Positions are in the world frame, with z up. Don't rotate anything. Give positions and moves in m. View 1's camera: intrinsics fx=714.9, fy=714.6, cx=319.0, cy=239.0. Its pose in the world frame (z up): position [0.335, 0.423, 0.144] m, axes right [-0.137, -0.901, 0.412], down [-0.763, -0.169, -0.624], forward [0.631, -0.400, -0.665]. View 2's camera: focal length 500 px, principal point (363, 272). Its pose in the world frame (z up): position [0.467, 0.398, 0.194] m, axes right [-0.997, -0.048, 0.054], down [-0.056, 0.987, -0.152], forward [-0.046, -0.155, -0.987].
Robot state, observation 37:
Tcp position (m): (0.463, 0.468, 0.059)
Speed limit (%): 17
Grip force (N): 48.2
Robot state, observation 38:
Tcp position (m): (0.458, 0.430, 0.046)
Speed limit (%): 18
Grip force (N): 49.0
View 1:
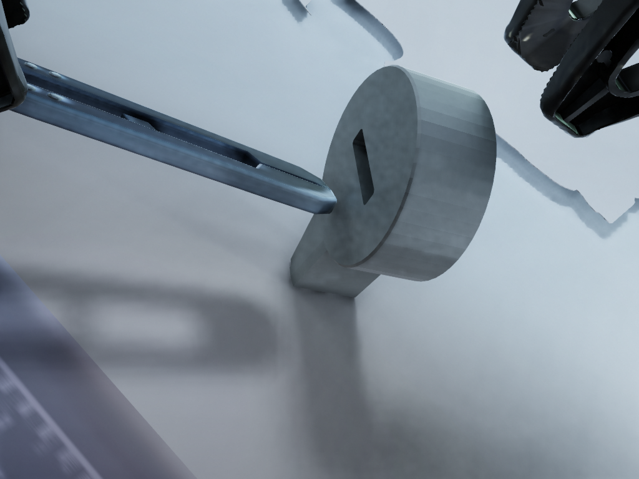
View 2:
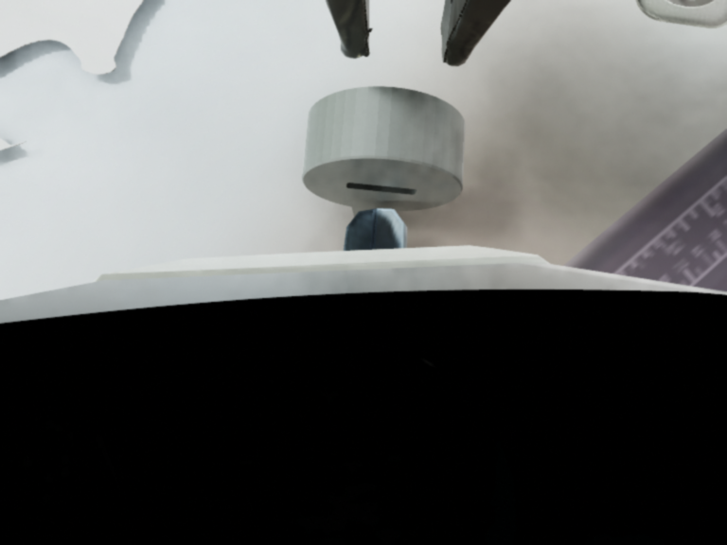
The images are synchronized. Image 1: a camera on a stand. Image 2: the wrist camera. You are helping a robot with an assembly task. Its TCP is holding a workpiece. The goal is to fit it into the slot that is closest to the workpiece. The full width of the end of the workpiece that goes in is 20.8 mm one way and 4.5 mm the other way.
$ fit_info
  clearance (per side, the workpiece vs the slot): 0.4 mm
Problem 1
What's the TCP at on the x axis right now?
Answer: 0.458
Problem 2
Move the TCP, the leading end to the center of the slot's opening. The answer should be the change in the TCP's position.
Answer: (0.000, -0.003, 0.012)
